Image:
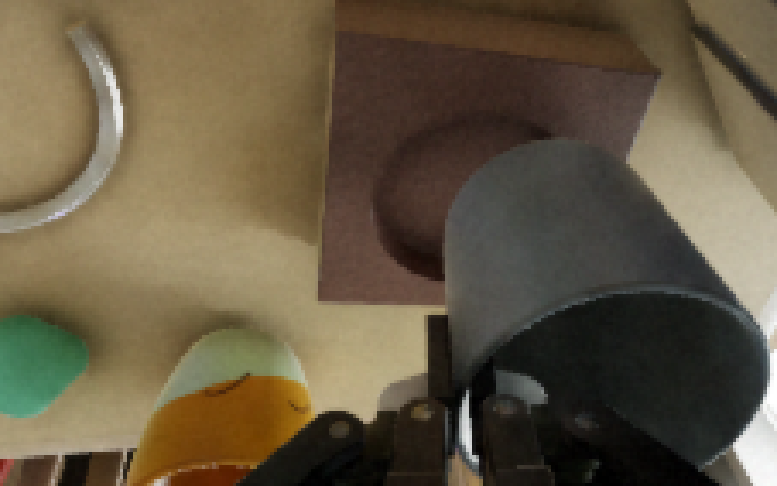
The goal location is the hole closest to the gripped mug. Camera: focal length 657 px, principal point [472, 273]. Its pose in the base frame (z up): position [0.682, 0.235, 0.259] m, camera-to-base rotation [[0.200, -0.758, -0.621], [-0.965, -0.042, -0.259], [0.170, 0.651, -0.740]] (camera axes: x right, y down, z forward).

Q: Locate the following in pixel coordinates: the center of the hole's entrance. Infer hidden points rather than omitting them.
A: [474, 206]
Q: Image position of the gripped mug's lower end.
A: [546, 231]
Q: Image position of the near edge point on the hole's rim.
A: [439, 119]
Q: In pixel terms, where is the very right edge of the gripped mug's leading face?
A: [646, 197]
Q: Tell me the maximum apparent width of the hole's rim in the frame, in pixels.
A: 208
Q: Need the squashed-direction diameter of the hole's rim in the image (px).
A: 167
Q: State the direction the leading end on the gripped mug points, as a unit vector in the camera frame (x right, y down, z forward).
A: [-0.11, -0.60, 0.79]
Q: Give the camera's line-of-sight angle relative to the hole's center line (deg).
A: 37
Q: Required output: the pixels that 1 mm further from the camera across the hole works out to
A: 2.0
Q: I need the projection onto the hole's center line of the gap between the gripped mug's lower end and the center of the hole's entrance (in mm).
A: 29
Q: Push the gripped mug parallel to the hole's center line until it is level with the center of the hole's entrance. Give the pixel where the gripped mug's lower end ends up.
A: [528, 189]
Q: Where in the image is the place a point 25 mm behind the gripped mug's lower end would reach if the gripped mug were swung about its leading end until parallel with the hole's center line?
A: [564, 274]
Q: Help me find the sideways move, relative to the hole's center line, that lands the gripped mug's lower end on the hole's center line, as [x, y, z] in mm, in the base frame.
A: [-10.1, 21.0, 0.0]
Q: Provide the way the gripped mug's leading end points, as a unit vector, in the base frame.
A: [-0.06, -0.07, -1.00]
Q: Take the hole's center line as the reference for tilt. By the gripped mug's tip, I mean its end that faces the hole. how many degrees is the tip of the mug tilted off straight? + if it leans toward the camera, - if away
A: -5°
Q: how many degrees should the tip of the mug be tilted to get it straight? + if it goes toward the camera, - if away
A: +5°
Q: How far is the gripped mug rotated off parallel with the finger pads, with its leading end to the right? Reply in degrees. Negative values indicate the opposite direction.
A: -3
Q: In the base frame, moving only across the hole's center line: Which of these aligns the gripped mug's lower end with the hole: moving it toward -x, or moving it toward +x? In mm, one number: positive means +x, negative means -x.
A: -10
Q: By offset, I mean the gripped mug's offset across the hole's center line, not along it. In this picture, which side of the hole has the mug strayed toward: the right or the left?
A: It has strayed toward the right.
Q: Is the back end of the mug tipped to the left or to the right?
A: left
